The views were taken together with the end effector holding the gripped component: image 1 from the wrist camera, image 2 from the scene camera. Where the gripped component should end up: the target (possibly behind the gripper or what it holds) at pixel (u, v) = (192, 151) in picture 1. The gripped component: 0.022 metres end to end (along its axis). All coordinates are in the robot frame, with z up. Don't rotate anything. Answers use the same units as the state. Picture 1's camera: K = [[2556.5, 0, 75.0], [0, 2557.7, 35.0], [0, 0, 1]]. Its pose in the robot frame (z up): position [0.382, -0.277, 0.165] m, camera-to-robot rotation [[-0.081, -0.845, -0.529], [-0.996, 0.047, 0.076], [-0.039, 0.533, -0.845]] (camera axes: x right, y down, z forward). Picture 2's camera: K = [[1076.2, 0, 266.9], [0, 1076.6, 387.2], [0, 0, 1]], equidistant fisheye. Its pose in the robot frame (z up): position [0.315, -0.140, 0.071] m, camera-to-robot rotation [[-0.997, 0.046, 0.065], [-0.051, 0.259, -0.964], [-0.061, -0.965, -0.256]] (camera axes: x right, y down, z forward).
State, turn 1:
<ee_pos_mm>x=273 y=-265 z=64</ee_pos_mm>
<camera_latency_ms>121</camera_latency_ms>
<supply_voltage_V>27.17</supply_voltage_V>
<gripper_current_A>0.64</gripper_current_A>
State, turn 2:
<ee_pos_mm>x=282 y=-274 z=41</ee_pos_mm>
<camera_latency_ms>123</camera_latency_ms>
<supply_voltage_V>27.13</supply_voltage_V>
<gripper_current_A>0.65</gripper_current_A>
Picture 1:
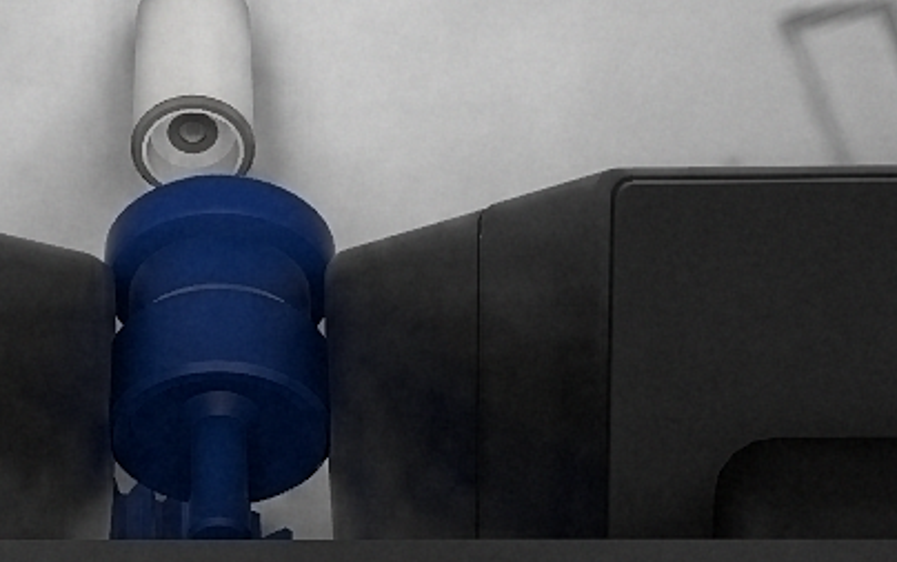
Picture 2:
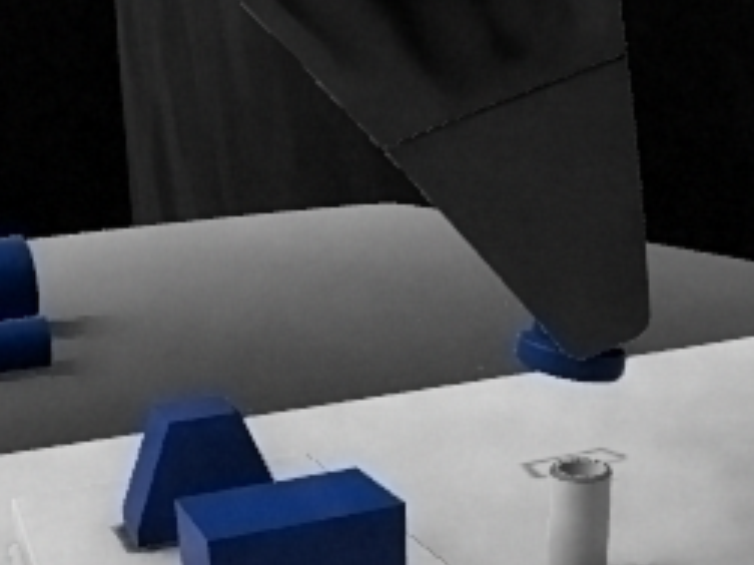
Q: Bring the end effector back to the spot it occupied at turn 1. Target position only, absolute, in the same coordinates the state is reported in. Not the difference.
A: x=273 y=-265 z=64
